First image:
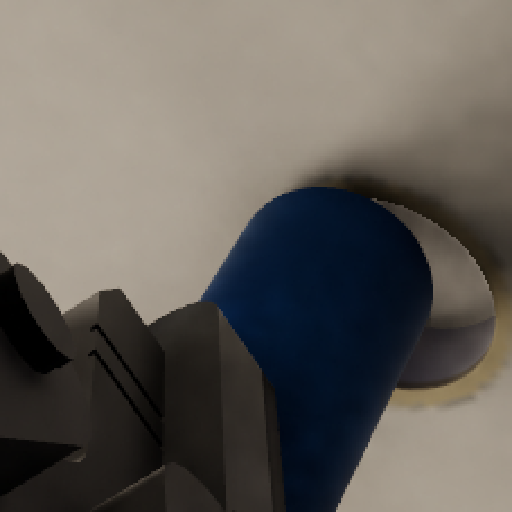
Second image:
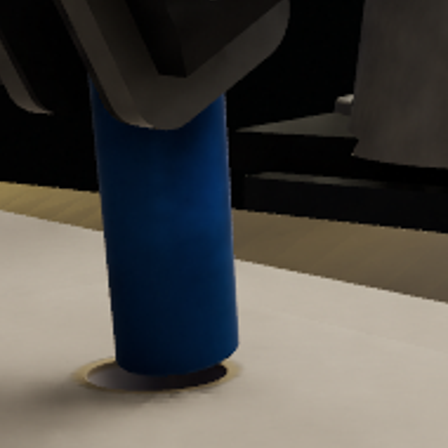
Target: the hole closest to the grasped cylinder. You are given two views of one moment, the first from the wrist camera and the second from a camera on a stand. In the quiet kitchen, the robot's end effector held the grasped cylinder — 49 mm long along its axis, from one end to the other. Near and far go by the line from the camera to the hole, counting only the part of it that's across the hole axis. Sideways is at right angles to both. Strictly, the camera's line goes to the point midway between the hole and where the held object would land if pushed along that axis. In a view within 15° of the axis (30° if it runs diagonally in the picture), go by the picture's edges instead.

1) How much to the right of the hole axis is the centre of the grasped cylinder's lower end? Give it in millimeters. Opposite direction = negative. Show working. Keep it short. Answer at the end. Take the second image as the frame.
Leading end at [177, 356], hole at [155, 372]
Gap along the axis ≈ 2.8 mm
Pushed straight in, it lands at [177, 378]
Its miss has a component of 21.9 px to the right
Scale that way ≈ 7.94 px/mm
Offset = 21.9 / 7.94 = 2.8 mm
Answer: 2.8

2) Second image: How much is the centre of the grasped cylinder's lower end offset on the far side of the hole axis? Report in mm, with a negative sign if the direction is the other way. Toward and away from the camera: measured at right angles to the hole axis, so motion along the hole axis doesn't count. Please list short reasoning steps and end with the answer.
The second image: leading end at [177, 356], hole at [155, 372]
The first image: leading end at [335, 274], hole at [382, 296]
Let g be the gap along the axis, d the offset away from the second image's camera, and s the offset to the right in the second image
s ≈ 2.8 mm
In the second image it looks 1.8 mm out along the axis: 0.97 g + 0.25 d = 1.8
In the first image it looks 0.3 mm out along the axis: 0.66 g + 0.69 d + 0.29 s = 0.3
Solving: g = 2.7 mm, d = -3.3 mm
Answer: -3.3

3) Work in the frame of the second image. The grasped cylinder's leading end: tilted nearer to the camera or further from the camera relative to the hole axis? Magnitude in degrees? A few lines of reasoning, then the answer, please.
Leading end at [177, 356]
20 mm back along its center line: [164, 198]
If it were straight, that would be at [176, 194]
The difference has a component of 2.4 px nearer to the camera
At about 1.26 px/mm, that's 2.4 / 1.26 = 1.9 mm
Its tail end leans asin(1.9 / 20) = 5° that way, so its leading end points further from the camera
Answer: Further, 5°

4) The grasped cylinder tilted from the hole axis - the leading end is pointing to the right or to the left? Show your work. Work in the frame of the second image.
Leading end at [177, 356]
20 mm back along its center line: [164, 198]
If it were straight, that would be at [176, 194]
The difference has a component of 11.8 px to the left
At about 8.4 px/mm, that's 11.8 / 8.4 = 1.4 mm
Its tail end leans asin(1.4 / 20) = 4° that way, so its leading end points to the right
Answer: Right
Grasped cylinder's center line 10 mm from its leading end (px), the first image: [298, 343]
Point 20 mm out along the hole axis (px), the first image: [290, 458]
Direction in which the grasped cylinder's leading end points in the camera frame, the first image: [0.35, -0.42, 0.84]
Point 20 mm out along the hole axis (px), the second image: [153, 214]
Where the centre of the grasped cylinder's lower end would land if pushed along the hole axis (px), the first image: [348, 254]
